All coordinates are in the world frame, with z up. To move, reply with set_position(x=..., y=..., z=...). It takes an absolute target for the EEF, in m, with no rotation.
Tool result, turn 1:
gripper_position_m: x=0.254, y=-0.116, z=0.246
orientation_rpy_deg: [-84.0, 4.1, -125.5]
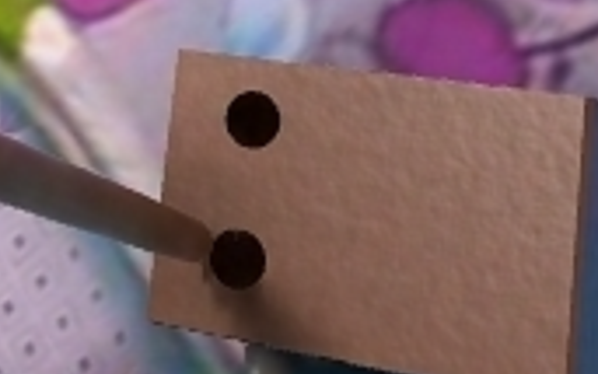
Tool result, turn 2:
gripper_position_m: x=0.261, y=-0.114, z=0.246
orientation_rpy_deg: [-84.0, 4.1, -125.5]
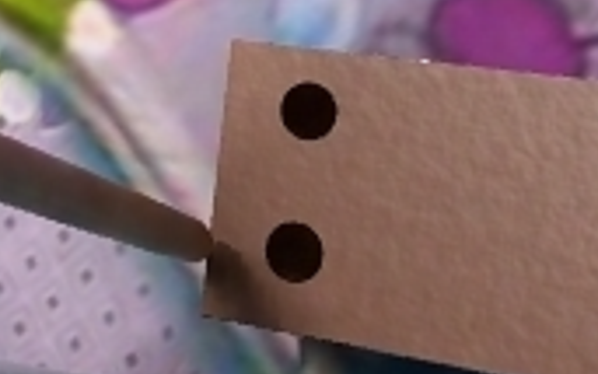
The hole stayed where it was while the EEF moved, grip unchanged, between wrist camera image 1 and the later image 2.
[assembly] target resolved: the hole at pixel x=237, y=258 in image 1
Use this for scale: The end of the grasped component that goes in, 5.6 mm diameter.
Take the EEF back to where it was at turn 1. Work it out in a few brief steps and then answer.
Now at x=0.261, y=-0.114, z=0.246
Move by x=-0.007, y=-0.002, z=0.000
x: 0.261 - 0.007 = 0.254
y: -0.114 - 0.002 = -0.116
z: 0.246 + 0.000 = 0.246
Answer: set_position(x=0.254, y=-0.116, z=0.246)
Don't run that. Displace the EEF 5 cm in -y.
set_position(x=0.261, y=-0.164, z=0.246)
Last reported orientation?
[-84.0, 4.1, -125.5]
